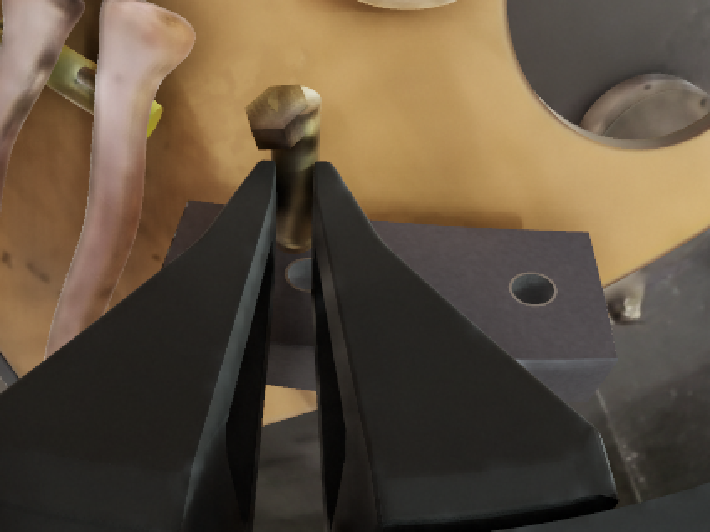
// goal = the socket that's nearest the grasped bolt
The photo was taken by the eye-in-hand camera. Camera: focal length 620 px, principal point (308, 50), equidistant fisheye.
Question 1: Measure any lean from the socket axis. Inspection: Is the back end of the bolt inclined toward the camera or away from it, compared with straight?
The back end is inclined 4° toward the camera.
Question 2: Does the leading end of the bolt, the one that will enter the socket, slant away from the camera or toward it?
away
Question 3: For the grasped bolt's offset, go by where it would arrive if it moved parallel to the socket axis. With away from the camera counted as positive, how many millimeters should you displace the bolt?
-1.9 mm
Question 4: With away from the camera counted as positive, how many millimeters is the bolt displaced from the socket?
1.9 mm
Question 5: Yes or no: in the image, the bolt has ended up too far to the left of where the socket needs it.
Yes
